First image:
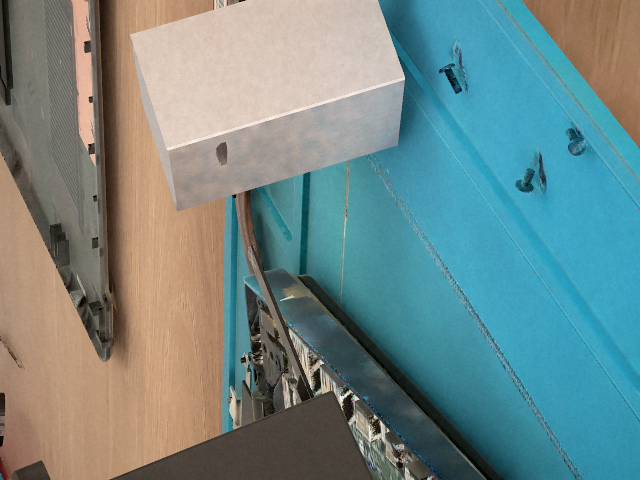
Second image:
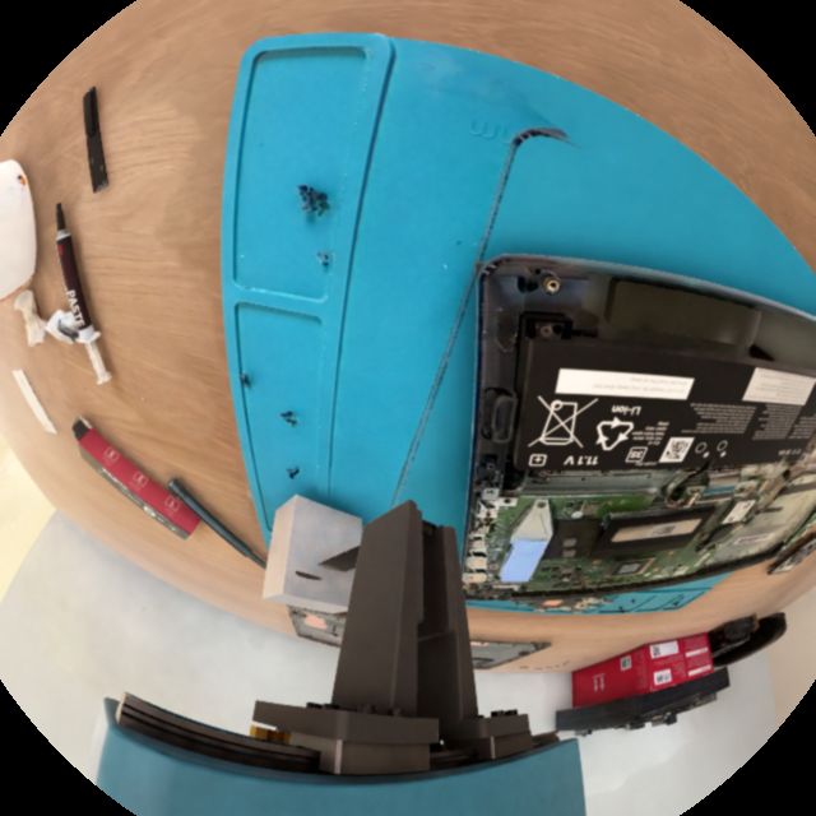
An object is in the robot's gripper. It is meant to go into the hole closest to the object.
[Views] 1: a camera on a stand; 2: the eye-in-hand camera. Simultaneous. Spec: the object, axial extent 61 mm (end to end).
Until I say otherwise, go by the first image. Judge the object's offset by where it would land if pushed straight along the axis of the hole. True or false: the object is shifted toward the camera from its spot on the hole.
True
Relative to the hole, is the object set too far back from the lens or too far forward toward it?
Too far forward toward the lens, 1.8 mm.
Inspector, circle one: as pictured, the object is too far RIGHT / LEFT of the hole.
Left
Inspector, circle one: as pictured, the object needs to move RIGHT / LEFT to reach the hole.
Right
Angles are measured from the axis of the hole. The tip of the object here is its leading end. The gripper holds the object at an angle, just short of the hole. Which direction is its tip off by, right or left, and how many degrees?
Left, 3 degrees
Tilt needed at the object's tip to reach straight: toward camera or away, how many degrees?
Away, 5°
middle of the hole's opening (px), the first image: [221, 154]
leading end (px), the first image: [250, 250]
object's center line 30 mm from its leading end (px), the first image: [296, 370]
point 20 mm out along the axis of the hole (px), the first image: [247, 231]
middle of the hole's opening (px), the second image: [309, 576]
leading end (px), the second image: [330, 569]
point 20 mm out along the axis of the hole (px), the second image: [327, 570]
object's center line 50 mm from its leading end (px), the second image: [408, 535]
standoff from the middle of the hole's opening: 2.51 cm
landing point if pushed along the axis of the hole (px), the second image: [305, 577]
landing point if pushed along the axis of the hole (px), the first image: [218, 153]
